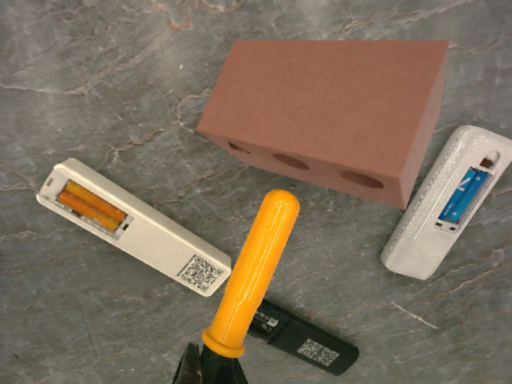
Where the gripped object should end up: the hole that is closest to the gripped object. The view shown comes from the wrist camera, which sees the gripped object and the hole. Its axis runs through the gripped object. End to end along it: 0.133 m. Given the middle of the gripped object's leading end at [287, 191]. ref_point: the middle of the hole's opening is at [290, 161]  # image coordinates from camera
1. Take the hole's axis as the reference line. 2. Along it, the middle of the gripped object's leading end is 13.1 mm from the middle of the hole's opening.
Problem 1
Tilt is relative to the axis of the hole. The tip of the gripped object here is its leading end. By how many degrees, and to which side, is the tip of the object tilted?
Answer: 2° to the right
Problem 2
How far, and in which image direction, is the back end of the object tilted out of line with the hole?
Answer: 2° to the left
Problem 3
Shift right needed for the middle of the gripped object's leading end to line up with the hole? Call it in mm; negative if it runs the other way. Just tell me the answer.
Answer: -3.5
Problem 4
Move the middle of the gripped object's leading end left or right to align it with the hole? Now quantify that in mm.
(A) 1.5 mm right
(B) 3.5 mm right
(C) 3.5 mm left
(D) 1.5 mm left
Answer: C
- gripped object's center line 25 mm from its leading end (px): [265, 242]
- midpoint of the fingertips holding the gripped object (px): [201, 378]
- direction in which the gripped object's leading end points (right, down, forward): [0.40, -0.91, 0.10]
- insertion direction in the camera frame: [0.37, -0.92, 0.08]
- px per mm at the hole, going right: 2.2
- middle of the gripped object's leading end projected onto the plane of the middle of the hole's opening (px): [297, 165]
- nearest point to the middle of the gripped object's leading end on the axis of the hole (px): [280, 188]
